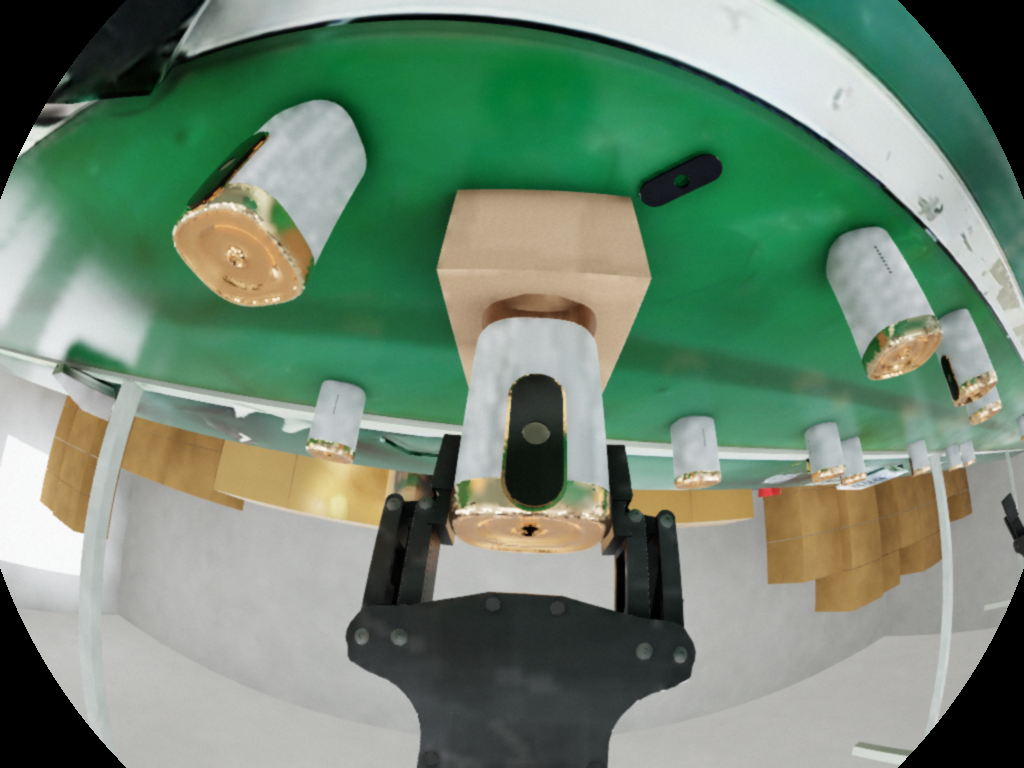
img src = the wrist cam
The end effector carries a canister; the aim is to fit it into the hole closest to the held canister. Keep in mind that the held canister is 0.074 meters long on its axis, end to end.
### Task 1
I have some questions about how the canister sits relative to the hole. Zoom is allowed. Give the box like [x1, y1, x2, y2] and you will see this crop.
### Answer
[380, 260, 760, 640]
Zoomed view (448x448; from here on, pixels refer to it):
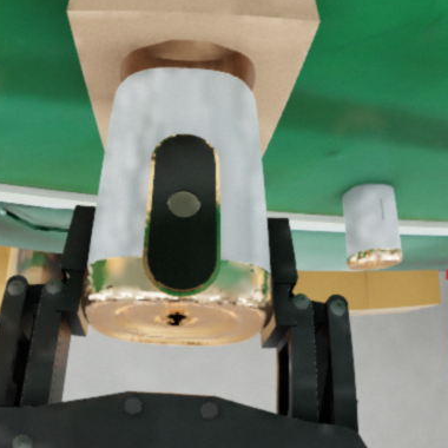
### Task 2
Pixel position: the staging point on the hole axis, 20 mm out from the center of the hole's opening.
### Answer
(185, 131)
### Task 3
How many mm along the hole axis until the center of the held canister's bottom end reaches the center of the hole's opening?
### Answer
18.0 mm
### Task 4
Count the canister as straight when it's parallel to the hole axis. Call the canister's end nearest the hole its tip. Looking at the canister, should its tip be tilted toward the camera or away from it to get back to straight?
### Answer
toward
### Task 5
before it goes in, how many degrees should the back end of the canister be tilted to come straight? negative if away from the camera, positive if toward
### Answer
-11.4°
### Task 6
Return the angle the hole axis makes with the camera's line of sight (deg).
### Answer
55.8°
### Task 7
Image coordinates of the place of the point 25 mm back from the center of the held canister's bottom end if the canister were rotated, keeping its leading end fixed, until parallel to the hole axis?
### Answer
(181, 182)
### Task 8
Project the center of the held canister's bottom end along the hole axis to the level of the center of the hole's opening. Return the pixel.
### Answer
(185, 75)
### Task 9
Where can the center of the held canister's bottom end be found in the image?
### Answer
(183, 116)
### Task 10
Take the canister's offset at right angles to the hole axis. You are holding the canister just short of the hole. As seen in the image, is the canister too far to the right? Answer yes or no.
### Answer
No
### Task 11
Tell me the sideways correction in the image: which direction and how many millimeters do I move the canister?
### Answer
Right, 0.9 mm
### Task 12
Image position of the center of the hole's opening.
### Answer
(187, 86)
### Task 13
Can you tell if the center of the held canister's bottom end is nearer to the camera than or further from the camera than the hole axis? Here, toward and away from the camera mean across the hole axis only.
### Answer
Nearer
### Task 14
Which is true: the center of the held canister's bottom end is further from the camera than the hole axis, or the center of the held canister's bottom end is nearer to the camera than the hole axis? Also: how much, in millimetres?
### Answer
Nearer, 7.4 mm
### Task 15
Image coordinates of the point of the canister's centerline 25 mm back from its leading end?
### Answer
(182, 175)
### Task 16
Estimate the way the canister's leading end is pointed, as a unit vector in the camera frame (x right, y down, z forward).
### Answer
[0.06, -0.79, 0.61]
